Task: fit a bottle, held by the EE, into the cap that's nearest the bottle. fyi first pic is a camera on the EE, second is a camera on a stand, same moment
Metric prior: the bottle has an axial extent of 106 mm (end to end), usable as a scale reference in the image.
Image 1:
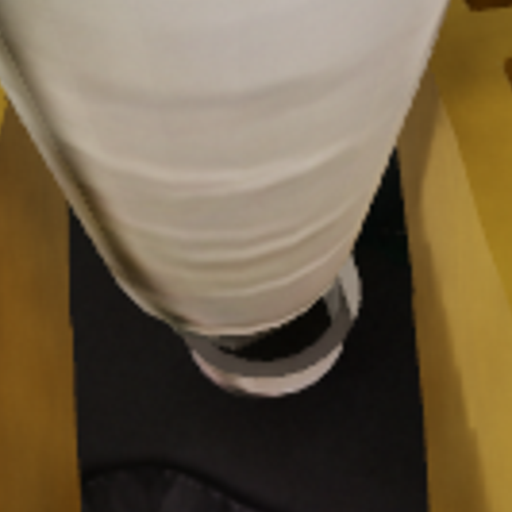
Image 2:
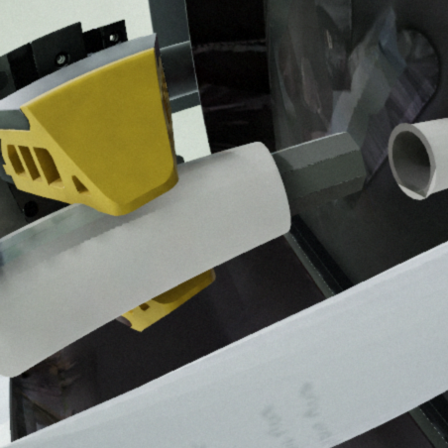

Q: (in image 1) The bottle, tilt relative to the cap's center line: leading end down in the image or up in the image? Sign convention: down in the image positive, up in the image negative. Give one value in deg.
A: 0
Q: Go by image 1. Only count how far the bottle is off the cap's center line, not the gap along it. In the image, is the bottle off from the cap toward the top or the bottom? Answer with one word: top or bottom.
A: bottom
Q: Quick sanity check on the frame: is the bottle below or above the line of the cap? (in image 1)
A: Below
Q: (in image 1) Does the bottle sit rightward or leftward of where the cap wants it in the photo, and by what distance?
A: Leftward, 4.0 mm
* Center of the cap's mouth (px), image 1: (264, 292)
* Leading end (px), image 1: (228, 277)
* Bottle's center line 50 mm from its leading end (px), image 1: (221, 120)
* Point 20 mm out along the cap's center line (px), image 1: (264, 252)
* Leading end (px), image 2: (349, 161)
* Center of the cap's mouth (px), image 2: (410, 161)
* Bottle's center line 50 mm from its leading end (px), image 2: (167, 227)
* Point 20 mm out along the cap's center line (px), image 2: (351, 178)
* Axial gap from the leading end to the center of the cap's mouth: 19.2 mm
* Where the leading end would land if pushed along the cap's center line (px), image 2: (406, 145)
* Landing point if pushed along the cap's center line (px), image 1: (232, 313)
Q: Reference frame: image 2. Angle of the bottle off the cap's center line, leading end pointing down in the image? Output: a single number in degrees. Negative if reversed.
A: -1
